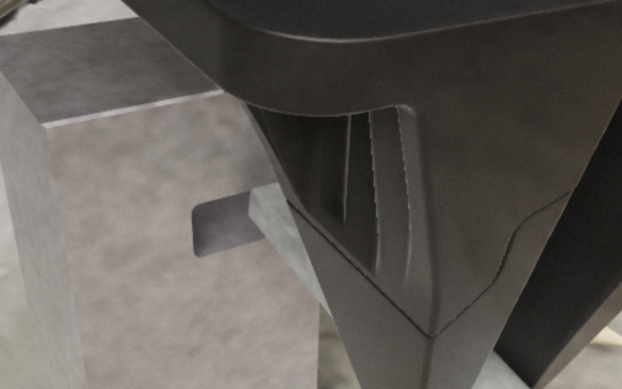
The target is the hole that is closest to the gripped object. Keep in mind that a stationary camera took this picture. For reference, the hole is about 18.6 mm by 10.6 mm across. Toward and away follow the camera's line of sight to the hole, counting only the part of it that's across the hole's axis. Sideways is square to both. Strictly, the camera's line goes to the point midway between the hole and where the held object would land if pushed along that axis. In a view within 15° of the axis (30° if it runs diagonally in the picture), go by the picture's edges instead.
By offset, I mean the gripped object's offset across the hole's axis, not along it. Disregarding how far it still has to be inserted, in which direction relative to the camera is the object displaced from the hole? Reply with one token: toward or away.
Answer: toward

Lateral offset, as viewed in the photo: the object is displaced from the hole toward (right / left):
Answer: Right

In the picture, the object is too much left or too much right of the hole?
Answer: Too much right

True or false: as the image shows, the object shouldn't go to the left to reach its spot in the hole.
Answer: False

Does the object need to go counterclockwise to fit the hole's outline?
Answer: Yes

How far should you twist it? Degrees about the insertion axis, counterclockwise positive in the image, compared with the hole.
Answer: +2

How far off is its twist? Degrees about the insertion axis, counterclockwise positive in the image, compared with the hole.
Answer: -2

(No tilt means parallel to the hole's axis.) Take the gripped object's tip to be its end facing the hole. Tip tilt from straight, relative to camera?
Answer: 5° toward the camera.
